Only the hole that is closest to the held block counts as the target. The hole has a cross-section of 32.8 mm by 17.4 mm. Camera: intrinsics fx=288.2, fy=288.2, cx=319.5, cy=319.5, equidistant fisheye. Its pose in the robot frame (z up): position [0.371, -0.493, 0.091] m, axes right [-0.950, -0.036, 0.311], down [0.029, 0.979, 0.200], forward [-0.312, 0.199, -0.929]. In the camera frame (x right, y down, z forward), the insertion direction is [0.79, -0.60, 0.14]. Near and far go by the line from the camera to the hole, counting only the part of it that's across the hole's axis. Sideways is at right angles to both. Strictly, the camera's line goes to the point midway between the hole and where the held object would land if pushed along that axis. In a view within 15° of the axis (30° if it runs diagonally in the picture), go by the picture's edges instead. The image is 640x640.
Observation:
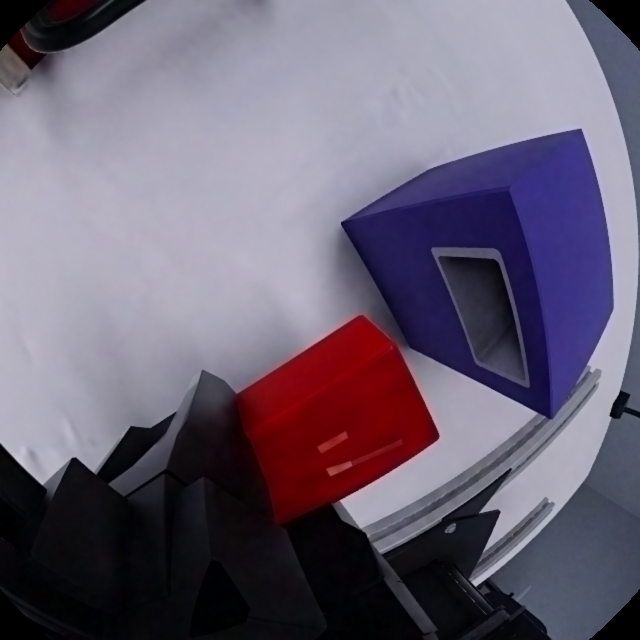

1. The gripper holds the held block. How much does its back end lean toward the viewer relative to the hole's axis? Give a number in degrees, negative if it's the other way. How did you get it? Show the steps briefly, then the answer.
If it were straight, the held block would be seen about 76° from end-on
It's seen about 81° from end-on
Its back end leans 81 - 76 = 5° away from the viewer, so its leading end points toward the viewer
=> -5
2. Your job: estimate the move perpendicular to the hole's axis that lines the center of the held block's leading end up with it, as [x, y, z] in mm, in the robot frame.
[-1.5, 2.1, 1.4]
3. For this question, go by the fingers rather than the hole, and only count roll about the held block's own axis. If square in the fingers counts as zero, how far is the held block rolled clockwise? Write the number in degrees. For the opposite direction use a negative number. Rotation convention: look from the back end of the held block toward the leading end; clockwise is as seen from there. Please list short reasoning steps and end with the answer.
Across its leading end, its midline runs from (380, 322) to (426, 419)
Square in the fingers, that would run from (379, 321) to (427, 420)
So it's rolled about 1° clockwise
=> +1
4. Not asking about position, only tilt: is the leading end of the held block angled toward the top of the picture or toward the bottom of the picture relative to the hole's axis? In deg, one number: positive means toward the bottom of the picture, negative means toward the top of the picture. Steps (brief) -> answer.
Leading end at (407, 378)
30 mm back along its center line: (281, 454)
If it were straight, that would be at (287, 471)
The difference has a component of 18.4 px toward the top of the picture
At about 4.9 px/mm, that's 18.4 / 4.9 = 3.8 mm
Its back end leans asin(3.8 / 30) = 7° that way, so its leading end points toward the bottom of the picture
=> +7
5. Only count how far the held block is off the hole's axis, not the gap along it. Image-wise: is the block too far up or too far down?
Too far up
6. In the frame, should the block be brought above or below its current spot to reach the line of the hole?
Below
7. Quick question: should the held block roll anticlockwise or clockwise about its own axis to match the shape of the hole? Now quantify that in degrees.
anticlockwise, 4°
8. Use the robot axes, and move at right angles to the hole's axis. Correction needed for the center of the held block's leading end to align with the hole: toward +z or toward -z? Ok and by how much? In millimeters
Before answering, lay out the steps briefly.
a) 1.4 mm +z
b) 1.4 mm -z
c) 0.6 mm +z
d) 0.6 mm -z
Move toward the bottom of the picture ≈ 2.9 mm, along [-0.43, 0.60, 0.67]
Move away from the viewer ≈ 0.7 mm, along [-0.39, 0.54, -0.74]
z: 2.9 × 0.67 + 0.7 × -0.74 = 1.4 mm
=> a
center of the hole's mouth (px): (486, 320)
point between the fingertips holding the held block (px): (238, 464)
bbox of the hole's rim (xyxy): [436, 255, 526, 381]
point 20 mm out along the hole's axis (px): (427, 379)
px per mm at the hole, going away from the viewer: 2.4
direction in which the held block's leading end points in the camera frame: [0.85, -0.53, 0.01]
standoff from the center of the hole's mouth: 23.1 mm
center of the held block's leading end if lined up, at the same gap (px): (416, 389)
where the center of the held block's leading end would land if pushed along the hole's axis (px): (479, 310)
